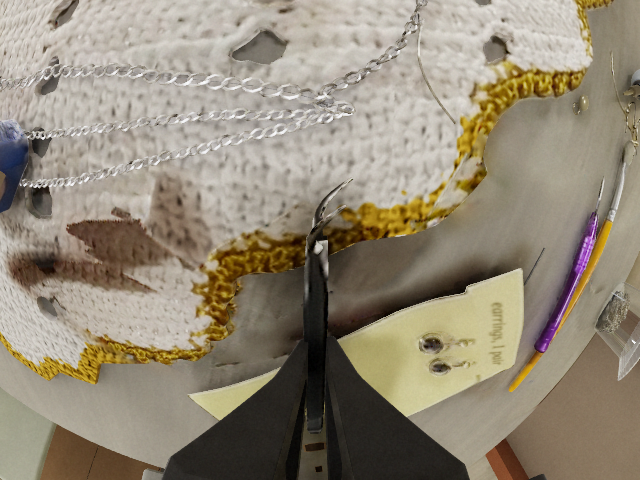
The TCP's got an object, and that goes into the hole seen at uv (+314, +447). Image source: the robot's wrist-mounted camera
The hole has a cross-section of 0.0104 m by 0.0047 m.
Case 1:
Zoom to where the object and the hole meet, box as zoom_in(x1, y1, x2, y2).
zoom_in(270, 380, 370, 480)
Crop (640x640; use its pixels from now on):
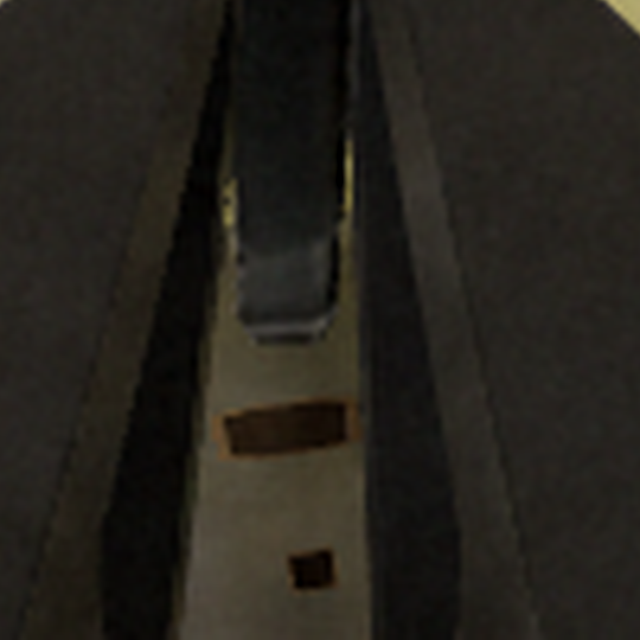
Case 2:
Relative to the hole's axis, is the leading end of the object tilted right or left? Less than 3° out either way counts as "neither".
Left
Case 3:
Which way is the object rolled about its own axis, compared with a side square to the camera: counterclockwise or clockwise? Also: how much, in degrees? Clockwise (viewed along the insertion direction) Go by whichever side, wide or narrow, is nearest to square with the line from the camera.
1° counterclockwise
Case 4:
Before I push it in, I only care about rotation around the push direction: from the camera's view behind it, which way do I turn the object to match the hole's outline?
Counterclockwise
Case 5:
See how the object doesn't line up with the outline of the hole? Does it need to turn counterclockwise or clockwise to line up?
counterclockwise
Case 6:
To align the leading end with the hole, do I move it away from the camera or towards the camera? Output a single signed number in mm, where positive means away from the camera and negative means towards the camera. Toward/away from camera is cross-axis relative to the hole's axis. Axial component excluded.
-6.6
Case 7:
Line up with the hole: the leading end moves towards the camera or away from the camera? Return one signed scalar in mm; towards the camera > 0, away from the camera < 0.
6.6
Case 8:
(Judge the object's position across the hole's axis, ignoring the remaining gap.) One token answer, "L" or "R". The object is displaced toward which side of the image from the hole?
R
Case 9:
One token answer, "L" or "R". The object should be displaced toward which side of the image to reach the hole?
L
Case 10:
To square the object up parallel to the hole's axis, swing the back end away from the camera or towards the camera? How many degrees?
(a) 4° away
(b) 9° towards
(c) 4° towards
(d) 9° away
c
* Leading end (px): (285, 335)
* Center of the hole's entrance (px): (286, 428)
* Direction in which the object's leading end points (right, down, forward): [-0.02, 0.95, 0.32]
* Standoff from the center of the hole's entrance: 5.4 mm
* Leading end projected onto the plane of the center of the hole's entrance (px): (289, 362)
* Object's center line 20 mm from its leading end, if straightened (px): (266, 217)
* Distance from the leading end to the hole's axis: 6.7 mm
